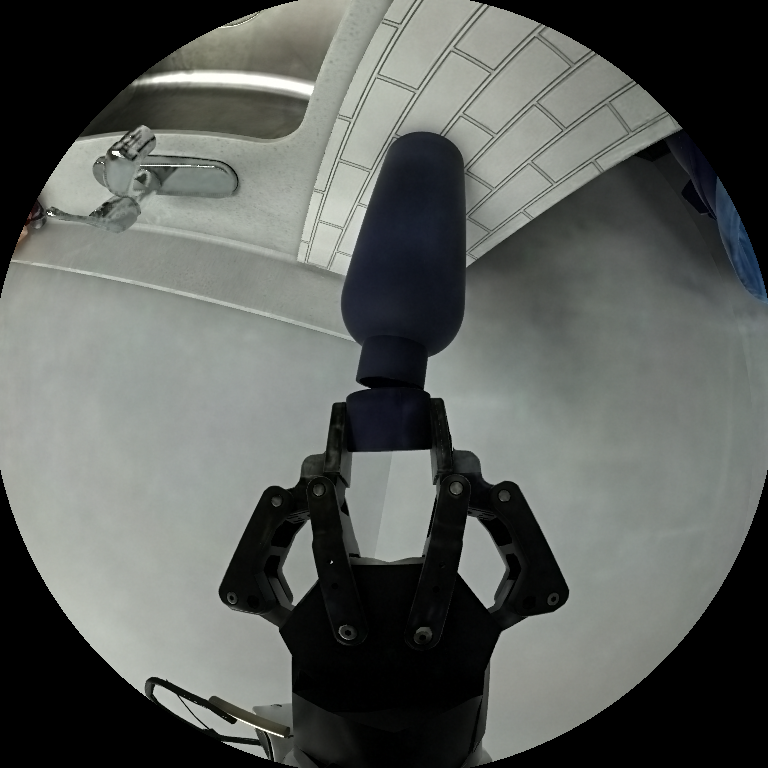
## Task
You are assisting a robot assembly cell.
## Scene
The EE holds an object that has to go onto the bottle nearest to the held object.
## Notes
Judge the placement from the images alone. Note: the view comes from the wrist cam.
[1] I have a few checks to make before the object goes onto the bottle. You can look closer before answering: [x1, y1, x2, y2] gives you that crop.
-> [310, 320, 470, 480]
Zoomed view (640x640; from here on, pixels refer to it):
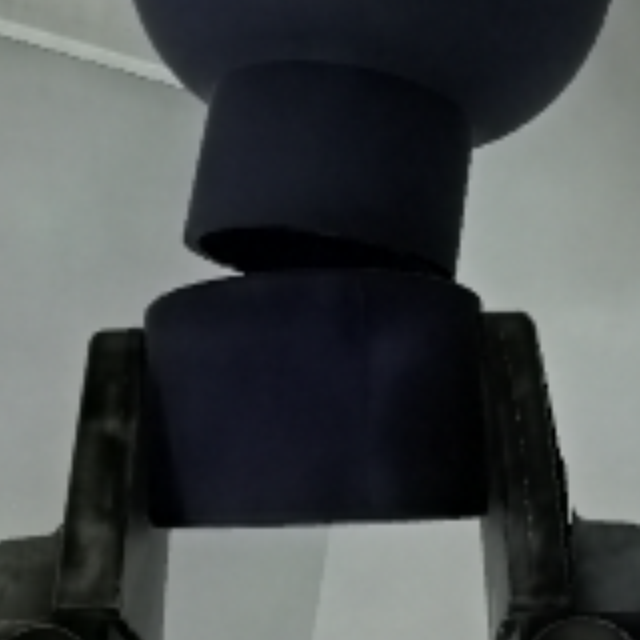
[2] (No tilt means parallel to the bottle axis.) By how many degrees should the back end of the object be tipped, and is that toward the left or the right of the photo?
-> 11°, toward the left.
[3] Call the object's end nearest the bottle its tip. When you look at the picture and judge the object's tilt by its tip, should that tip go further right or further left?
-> The tip should go further right.
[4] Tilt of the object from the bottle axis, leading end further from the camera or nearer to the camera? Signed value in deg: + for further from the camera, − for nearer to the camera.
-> 2
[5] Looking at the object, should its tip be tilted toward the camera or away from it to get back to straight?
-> toward
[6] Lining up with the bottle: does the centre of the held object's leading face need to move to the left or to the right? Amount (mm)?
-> 0.3 mm left
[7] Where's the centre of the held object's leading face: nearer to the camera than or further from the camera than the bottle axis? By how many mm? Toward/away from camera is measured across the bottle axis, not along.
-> Can't tell exactly from this view: somewhere between 15.0 mm nearer and 4.0 mm nearer. A closer look or another angle would help.
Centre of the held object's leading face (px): [312, 307]
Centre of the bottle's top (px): [317, 264]
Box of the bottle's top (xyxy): [182, 223, 454, 297]
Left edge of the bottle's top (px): [181, 241]
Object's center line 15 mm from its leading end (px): [316, 425]
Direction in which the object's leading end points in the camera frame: [-0.03, -0.97, 0.26]
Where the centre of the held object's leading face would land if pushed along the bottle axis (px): [321, 255]
